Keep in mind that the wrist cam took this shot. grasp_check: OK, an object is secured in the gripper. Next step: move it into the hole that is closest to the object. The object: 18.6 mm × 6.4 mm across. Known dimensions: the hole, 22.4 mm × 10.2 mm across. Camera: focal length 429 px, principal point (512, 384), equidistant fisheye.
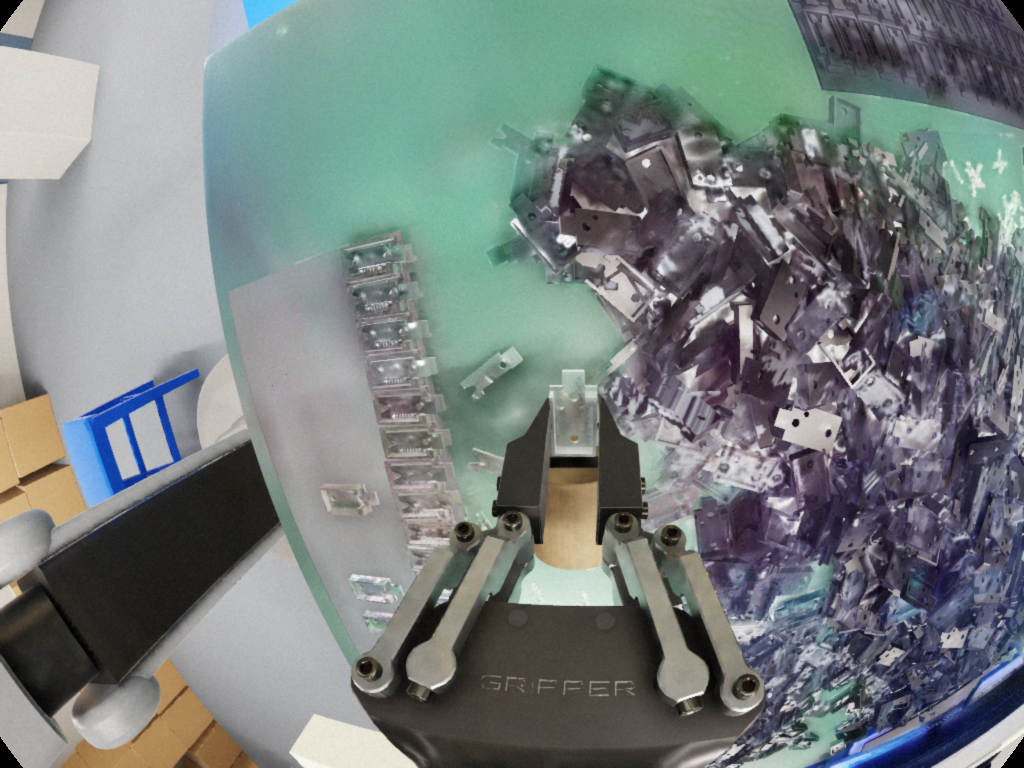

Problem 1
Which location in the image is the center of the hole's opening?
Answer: (574, 462)
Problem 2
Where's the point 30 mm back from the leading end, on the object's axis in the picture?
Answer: (573, 391)
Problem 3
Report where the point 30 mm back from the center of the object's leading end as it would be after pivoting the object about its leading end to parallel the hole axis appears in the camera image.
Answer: (571, 383)
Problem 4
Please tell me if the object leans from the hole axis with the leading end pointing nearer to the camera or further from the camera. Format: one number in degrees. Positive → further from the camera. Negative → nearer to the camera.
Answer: 16.4
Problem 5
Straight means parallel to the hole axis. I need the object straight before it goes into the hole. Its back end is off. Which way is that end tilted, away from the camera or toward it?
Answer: Toward the camera.
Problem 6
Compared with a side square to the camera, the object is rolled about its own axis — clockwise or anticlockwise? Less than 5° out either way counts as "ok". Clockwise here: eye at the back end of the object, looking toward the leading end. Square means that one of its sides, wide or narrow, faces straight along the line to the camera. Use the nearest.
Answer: ok
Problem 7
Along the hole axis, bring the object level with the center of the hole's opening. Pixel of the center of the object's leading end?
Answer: (574, 461)
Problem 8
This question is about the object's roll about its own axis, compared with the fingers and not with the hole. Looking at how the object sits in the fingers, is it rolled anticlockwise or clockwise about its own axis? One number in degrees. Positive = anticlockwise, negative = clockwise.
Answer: -1.5
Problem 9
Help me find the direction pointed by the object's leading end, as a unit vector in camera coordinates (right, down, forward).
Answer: [0.09, 0.86, 0.50]
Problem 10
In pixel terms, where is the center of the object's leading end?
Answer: (574, 451)
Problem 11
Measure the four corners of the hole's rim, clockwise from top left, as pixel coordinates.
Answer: (550, 457), (601, 457), (601, 466), (547, 467)
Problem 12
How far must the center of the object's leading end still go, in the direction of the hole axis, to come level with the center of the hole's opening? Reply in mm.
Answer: 4.5 mm
